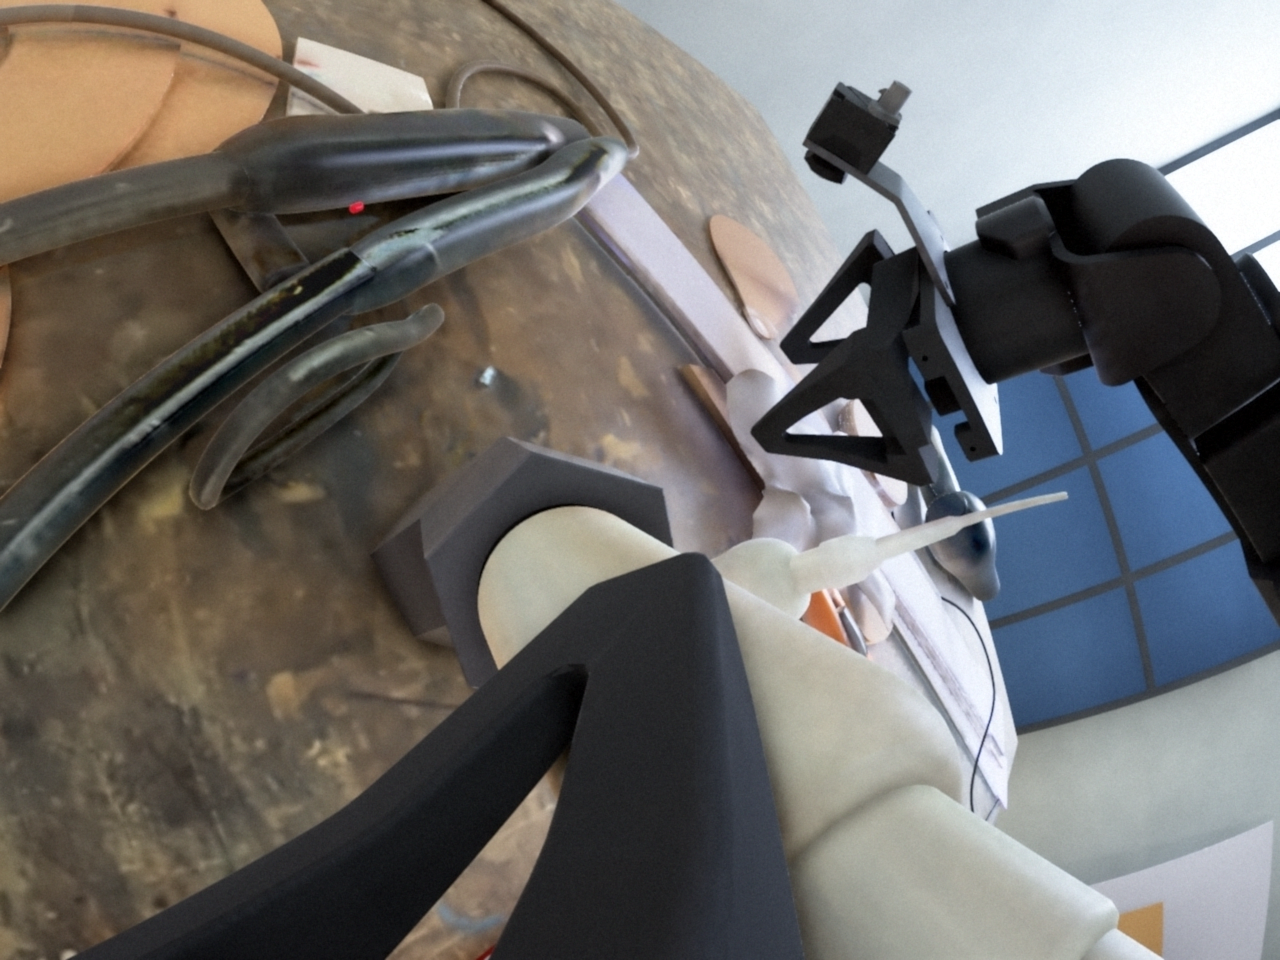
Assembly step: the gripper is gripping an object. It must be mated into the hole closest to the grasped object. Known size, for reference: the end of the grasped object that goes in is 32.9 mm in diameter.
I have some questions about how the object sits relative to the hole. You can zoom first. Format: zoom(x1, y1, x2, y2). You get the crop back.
zoom(410, 220, 1150, 960)
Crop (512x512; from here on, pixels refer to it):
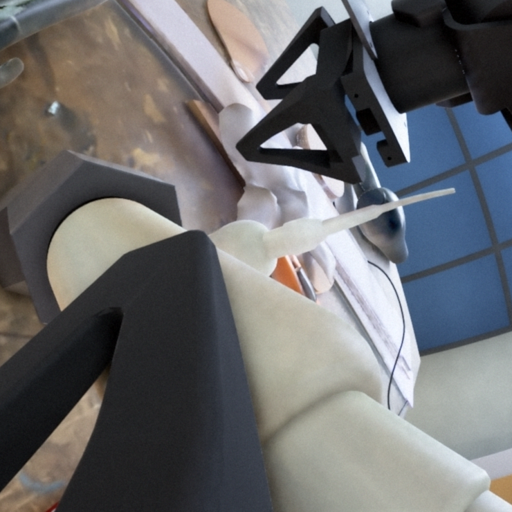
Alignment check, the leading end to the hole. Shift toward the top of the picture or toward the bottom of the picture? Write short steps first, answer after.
Leading end at (109, 259), hole at (107, 256)
Gap along the axis ≈ 7.2 mm
Pushed straight in, it lands at (102, 250)
Its miss has a component of 6.1 px toward the top of the picture
Scale that way ≈ 3.41 px/mm
Offset = 6.1 / 3.41 = 1.8 mm
So: Down
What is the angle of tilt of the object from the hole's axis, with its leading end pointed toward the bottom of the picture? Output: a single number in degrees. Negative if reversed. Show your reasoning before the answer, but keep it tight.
Leading end at (109, 259)
50 mm back along its center line: (198, 357)
If it were straight, that would be at (195, 362)
The difference has a component of 3.7 px toward the top of the picture
At about 5.17 px/mm, that's 3.7 / 5.17 = 0.7 mm
Its tail end leans asin(0.7 / 50) = 1° that way, so its leading end points toward the bottom of the picture
So: 1
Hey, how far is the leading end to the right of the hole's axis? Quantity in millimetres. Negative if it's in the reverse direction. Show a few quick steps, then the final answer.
Leading end at (109, 259), hole at (107, 256)
Gap along the axis ≈ 7.2 mm
Pushed straight in, it lands at (102, 250)
Its miss has a component of 5.0 px left
Scale that way ≈ 3.53 px/mm
Offset = 5.0 / 3.53 = 1.4 mm
So: -1.4
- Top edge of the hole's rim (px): (105, 196)
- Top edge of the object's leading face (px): (107, 197)
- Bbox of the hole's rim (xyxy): [46, 196, 163, 310]
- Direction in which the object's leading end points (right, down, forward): [-0.38, -0.14, 0.91]
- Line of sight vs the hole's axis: 24°
